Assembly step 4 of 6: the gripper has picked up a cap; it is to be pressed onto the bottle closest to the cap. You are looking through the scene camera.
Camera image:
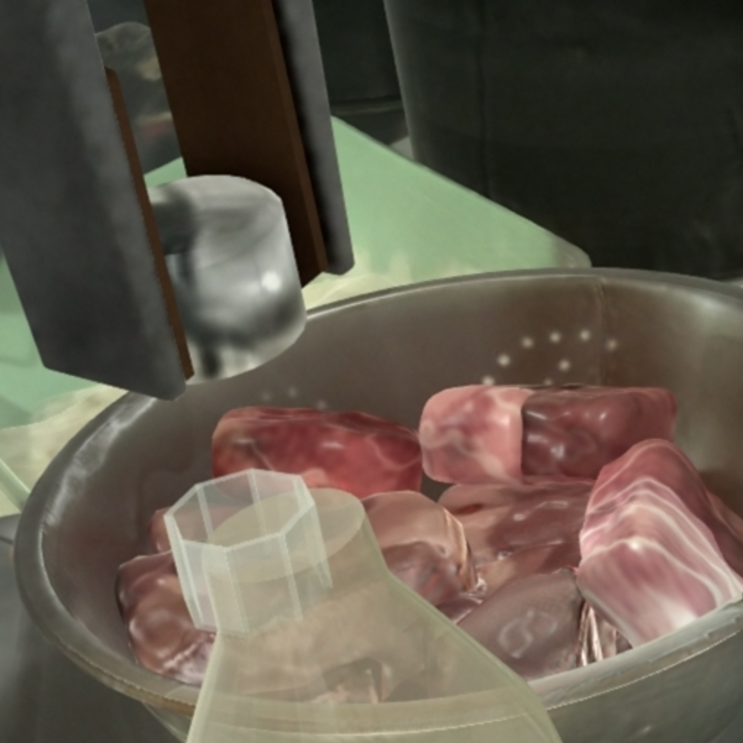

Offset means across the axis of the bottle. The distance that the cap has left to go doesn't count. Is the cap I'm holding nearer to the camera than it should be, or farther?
It's nearer than it should be.
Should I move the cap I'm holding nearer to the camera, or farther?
I should move it farther.
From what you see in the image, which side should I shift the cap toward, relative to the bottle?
The left
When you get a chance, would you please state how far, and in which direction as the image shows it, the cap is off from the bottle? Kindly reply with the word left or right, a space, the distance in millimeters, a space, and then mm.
right 1.9 mm
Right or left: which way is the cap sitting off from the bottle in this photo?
right
